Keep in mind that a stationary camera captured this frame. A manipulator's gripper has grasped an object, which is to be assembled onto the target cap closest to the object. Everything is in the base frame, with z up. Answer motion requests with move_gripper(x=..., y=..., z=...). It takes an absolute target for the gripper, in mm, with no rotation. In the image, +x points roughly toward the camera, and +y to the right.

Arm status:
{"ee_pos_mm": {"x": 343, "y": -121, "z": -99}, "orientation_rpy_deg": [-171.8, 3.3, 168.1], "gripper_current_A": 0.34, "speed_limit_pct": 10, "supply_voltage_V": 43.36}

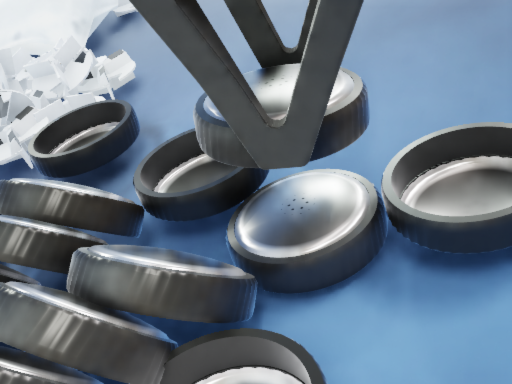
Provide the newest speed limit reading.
10%
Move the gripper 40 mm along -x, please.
move_gripper(x=303, y=-121, z=-99)
